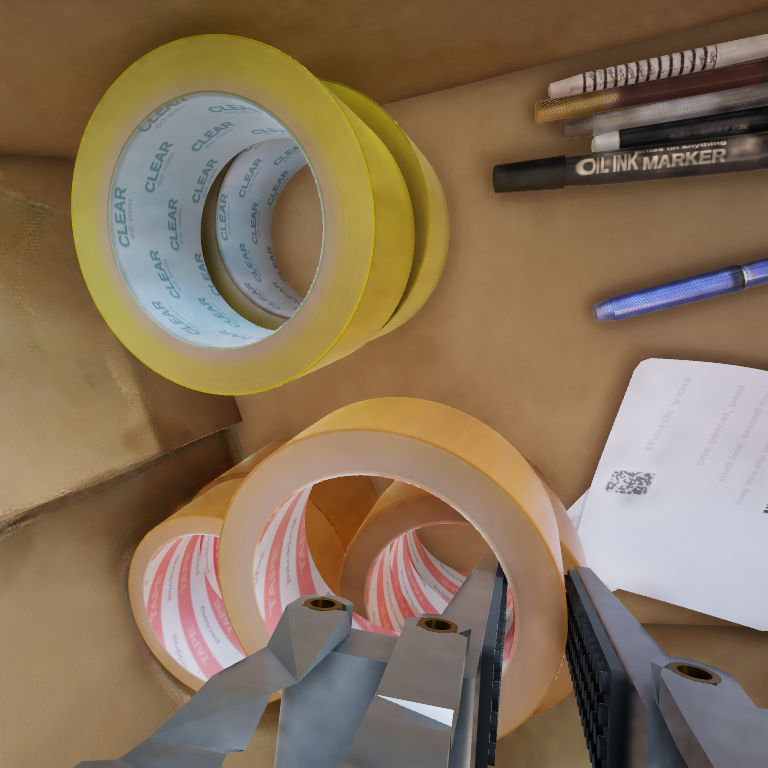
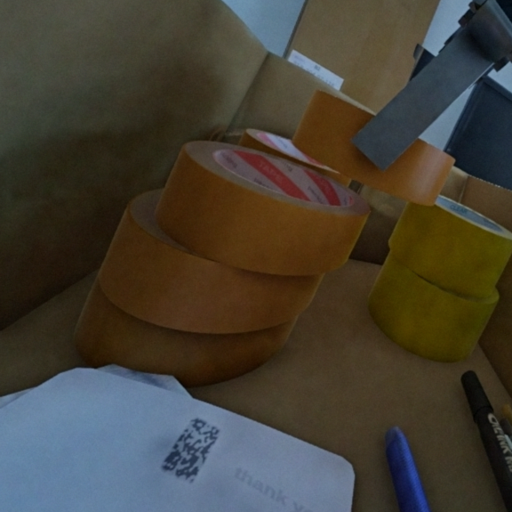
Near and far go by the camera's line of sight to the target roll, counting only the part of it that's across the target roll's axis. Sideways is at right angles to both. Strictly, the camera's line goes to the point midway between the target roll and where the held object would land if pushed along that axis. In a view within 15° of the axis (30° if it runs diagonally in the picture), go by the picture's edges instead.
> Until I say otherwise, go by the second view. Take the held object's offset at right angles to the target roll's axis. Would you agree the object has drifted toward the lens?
No

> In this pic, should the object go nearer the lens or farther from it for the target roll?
Nearer

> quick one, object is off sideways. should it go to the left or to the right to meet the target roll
to the left

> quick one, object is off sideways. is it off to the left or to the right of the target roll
to the right

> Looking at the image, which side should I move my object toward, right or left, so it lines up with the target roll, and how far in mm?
Left, 40.7 mm
